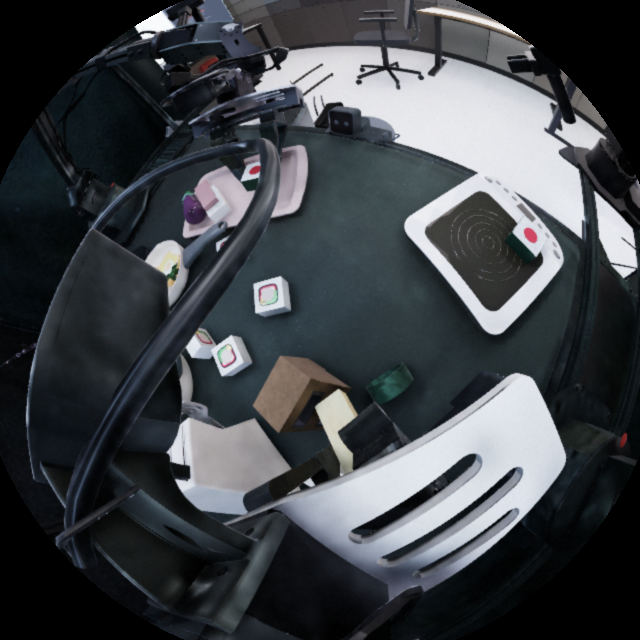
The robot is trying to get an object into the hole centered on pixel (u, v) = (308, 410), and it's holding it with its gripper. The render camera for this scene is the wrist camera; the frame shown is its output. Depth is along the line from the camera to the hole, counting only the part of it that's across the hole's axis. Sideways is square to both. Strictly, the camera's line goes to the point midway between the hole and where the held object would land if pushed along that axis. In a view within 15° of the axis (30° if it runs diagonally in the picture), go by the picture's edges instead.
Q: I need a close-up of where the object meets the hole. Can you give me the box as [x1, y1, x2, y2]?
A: [260, 340, 380, 460]
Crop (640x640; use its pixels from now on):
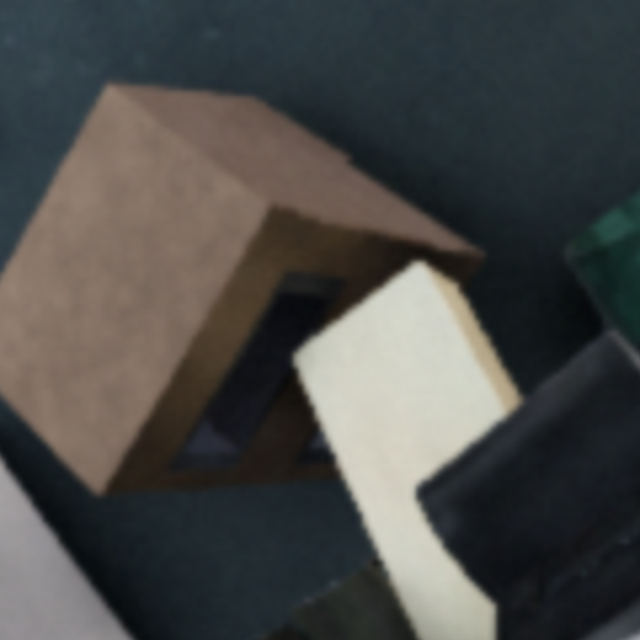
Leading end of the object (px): (372, 316)
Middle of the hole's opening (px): (258, 375)
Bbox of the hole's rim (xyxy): [183, 291, 331, 453]
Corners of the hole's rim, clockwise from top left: (281, 291), (331, 298), (238, 451), (183, 453)
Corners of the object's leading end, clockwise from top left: (290, 354), (421, 257), (452, 278), (326, 371)
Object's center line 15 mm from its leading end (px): (410, 394)
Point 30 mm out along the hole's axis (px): (403, 492)
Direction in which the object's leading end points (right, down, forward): [-0.34, -0.54, 0.77]
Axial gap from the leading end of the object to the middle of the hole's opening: 8 mm
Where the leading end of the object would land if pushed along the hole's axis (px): (335, 289)
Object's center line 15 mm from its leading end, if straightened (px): (446, 371)
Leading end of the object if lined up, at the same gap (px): (294, 405)
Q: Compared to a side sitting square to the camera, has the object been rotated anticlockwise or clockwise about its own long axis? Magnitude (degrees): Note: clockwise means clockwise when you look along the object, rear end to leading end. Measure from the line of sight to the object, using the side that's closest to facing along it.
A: 20° anticlockwise
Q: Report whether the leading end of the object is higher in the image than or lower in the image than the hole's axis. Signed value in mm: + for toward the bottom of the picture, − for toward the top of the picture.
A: -18
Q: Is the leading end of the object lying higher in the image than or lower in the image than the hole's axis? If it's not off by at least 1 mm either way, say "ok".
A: Higher
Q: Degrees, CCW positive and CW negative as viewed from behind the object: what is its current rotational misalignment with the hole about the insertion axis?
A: -8°
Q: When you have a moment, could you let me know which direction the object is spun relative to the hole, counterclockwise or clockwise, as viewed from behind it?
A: Clockwise
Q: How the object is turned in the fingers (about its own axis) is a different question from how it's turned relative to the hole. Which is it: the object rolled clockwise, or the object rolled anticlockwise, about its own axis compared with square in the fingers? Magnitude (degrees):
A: 0°
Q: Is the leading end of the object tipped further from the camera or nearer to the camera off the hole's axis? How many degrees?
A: 8° further
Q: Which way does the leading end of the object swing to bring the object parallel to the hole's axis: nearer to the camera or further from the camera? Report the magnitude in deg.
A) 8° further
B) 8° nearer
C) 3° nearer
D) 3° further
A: B
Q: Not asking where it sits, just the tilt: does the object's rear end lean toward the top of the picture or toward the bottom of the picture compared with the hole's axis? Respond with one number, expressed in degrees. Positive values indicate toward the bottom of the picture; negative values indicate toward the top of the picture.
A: 23
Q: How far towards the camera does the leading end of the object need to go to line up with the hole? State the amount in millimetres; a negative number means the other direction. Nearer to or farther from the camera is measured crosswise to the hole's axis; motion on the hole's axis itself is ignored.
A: 2
